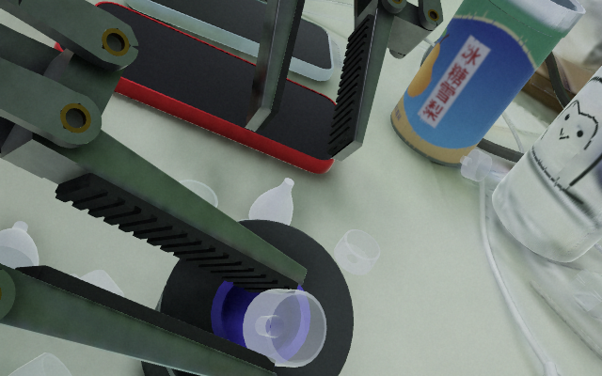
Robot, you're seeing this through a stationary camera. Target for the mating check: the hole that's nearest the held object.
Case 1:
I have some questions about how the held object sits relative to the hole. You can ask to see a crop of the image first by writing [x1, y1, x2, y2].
[190, 226, 340, 376]
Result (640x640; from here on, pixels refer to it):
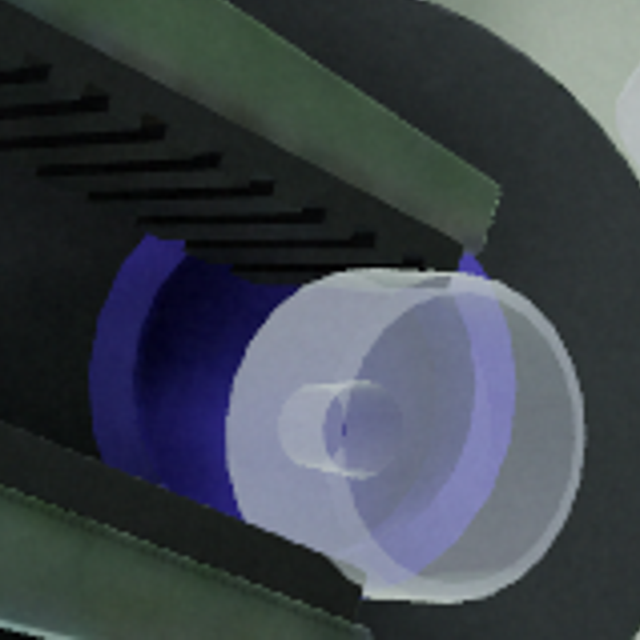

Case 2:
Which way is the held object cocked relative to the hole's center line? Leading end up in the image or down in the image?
up

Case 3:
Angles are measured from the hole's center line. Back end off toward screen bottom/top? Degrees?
Toward screen bottom, 6°

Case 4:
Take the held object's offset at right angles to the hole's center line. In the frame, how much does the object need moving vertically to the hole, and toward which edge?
4 mm, toward the top edge

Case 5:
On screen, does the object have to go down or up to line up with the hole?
Up
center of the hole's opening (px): (307, 379)
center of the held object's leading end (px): (312, 425)
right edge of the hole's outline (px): (476, 384)
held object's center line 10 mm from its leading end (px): (397, 431)
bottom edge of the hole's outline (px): (303, 562)
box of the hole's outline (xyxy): [132, 205, 476, 562]
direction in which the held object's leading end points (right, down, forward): [-0.58, 0.16, 0.80]
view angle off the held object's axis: 32 degrees

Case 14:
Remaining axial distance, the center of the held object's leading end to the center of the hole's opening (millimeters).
Hard to tell from nearly end-on: probably 0 to 18 mm. A side view would settle it.
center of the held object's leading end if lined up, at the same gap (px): (341, 364)
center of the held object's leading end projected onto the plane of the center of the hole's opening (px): (279, 438)
